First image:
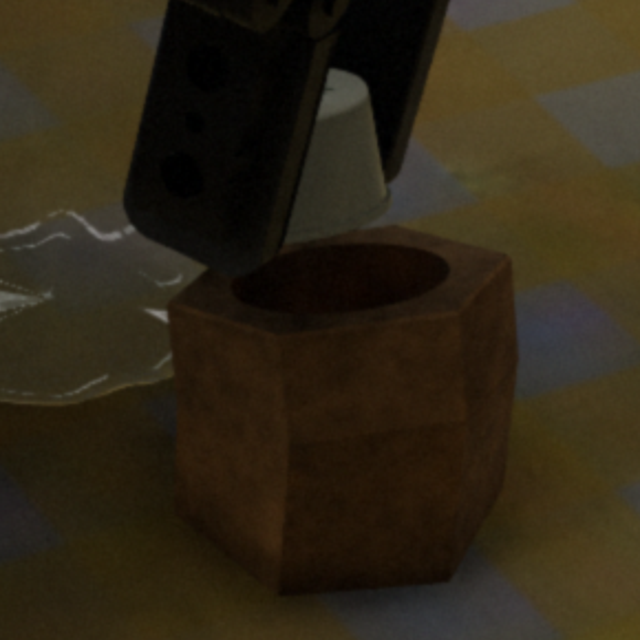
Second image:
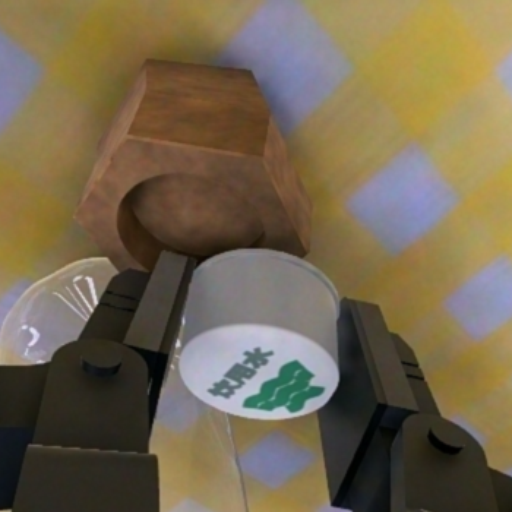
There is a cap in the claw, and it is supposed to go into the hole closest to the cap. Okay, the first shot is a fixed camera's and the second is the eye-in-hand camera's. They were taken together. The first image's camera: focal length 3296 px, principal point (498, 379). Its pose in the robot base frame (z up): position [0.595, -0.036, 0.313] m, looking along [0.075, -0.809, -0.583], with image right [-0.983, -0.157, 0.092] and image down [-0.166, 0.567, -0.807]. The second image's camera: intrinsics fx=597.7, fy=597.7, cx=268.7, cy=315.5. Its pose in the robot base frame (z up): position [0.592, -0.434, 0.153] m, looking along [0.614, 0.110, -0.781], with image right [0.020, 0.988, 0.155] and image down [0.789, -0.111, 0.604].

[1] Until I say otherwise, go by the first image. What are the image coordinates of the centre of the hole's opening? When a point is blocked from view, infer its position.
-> (340, 277)

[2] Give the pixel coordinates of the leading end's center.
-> (282, 212)

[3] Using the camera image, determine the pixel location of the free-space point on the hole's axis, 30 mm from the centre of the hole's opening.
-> (322, 81)

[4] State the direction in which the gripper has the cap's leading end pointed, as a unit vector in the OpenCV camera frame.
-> [0.09, 0.94, 0.33]

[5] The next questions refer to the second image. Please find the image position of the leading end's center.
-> (262, 304)

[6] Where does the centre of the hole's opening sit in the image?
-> (191, 235)

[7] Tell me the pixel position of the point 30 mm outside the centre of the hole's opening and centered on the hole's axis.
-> (163, 344)

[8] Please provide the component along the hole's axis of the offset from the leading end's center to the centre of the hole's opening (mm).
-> 15.4 mm

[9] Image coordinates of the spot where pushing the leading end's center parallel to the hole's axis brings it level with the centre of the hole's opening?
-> (268, 251)

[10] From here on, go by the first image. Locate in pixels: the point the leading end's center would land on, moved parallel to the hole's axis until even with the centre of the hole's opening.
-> (292, 315)
